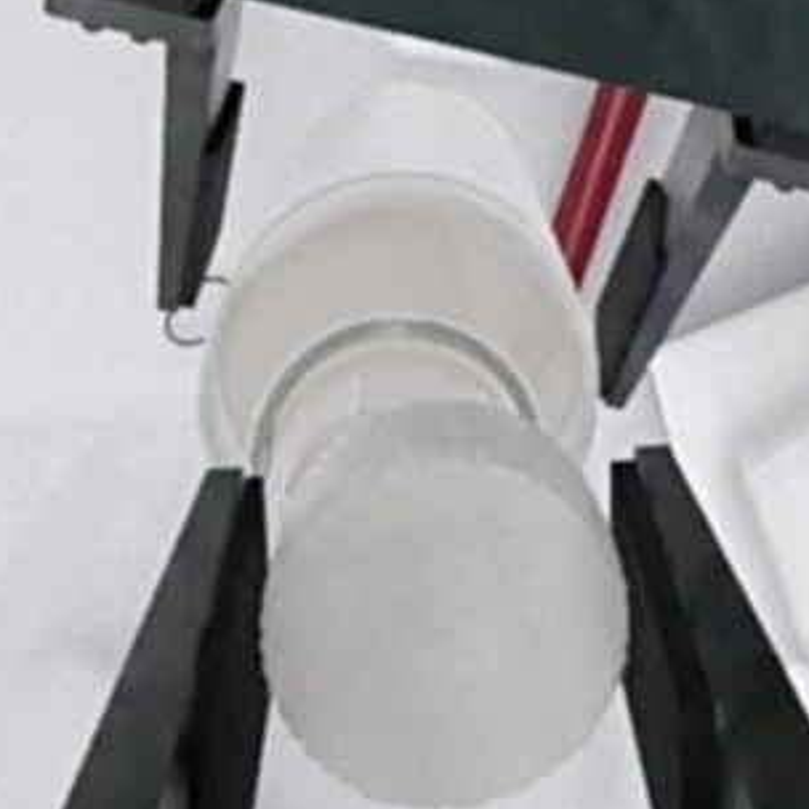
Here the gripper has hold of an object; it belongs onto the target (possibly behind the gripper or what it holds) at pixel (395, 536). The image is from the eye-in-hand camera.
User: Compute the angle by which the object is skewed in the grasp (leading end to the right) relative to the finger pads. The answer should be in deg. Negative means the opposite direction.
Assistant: 0
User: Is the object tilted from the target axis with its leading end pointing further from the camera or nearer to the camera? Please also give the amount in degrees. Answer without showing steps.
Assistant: Further, 5 deg
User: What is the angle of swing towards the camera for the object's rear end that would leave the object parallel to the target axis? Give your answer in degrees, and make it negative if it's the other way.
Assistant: -5
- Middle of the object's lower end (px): x=443, y=559
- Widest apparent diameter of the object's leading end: 333 px
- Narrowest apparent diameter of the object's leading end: 323 px
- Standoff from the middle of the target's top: 6.0 mm
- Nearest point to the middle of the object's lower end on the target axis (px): x=394, y=561
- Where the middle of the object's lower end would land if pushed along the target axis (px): x=442, y=535
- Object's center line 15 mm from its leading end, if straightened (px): x=446, y=630
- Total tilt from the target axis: 5 deg
